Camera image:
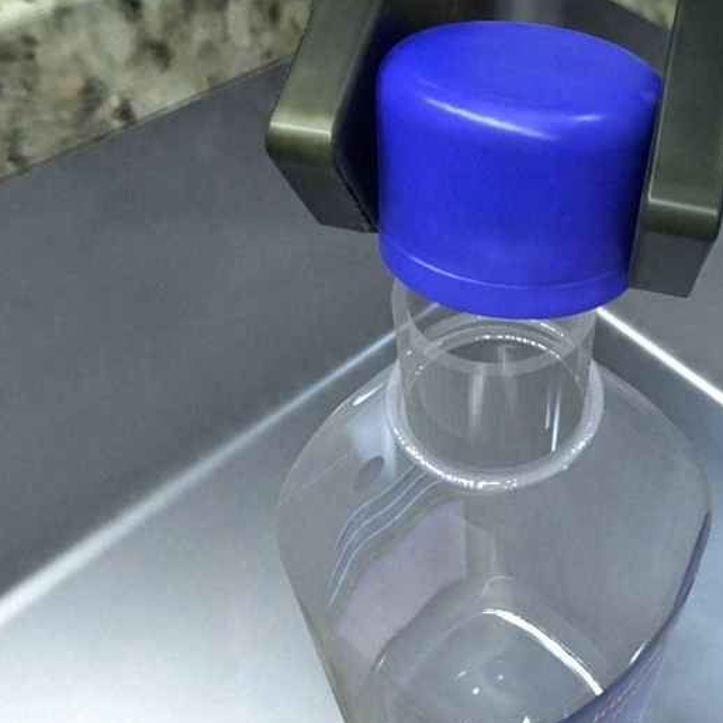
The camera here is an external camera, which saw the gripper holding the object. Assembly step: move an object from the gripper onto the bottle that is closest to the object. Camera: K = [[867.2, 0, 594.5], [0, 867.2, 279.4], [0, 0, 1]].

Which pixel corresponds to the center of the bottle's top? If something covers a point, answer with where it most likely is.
(496, 293)
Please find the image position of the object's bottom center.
(512, 245)
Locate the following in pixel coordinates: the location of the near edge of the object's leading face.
(512, 321)
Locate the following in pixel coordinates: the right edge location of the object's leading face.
(639, 254)
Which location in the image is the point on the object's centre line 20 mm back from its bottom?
(527, 79)
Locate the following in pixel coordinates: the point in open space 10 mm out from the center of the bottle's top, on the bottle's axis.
(497, 234)
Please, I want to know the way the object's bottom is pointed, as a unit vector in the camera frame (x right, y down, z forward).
[-0.13, 0.84, 0.53]
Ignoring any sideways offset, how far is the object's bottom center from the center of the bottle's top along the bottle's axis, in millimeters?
9 mm
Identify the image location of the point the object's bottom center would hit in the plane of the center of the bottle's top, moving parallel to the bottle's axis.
(510, 296)
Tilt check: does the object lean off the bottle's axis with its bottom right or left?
Left
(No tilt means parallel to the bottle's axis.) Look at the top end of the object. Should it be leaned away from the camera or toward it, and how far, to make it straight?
Toward the camera, 14 degrees
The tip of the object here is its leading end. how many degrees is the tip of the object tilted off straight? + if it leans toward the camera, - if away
+14°
